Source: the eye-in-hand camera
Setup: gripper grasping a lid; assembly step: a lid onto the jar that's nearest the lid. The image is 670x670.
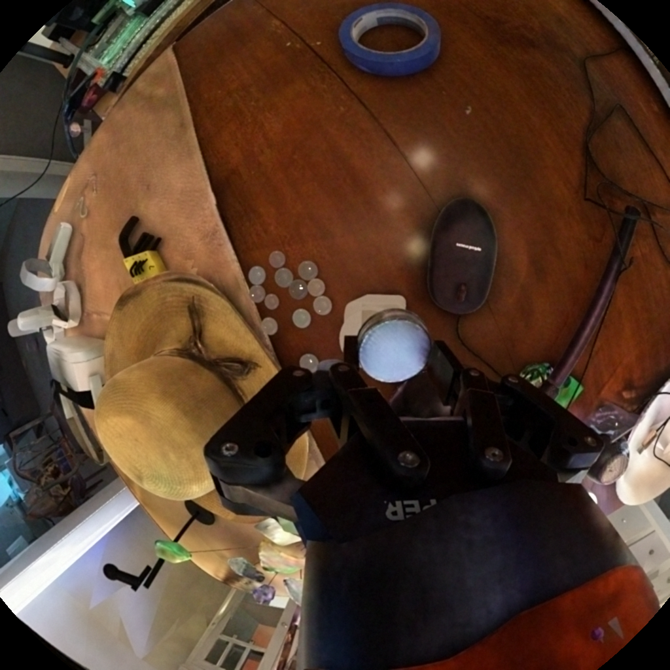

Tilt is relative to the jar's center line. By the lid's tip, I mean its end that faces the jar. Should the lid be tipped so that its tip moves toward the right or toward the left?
Its tip should move toward the right.
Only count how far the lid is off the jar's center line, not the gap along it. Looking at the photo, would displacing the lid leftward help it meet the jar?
Yes
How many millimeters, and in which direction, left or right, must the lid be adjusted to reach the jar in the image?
15.5 mm, left
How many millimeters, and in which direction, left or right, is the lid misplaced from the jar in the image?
15.5 mm, right
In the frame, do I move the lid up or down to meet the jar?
down
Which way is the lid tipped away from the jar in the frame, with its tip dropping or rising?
rising
